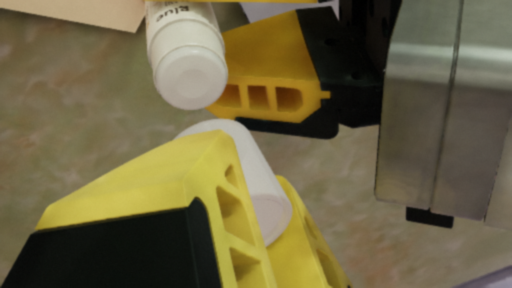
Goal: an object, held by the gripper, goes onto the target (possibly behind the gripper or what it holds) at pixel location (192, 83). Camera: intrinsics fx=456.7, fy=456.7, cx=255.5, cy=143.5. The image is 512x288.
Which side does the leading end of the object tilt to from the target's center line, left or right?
left
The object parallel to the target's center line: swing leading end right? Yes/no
yes
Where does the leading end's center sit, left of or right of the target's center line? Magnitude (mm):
right, 1.1 mm
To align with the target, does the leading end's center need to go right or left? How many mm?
left, 1.1 mm
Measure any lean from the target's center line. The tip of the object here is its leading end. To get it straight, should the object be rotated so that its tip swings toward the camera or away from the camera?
Away from the camera
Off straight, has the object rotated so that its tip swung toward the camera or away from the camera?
Toward the camera
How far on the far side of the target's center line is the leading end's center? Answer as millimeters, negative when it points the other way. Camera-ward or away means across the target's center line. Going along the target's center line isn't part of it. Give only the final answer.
9.1
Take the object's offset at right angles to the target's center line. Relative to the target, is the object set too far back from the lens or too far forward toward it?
Too far back from the lens, 9.1 mm.
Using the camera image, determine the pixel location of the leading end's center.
(208, 154)
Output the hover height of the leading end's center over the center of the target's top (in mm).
22.3 mm
